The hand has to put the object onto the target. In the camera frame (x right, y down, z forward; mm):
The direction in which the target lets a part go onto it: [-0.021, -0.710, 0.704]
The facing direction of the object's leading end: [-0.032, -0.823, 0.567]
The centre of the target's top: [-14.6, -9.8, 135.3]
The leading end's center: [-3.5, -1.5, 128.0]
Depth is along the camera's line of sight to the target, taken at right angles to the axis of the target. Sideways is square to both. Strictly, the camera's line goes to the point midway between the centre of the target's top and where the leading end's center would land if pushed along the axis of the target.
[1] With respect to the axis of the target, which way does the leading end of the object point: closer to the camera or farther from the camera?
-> Closer
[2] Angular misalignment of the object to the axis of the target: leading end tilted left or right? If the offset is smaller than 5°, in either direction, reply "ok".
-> ok
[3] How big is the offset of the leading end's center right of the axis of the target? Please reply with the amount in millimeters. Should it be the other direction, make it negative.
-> 10.9
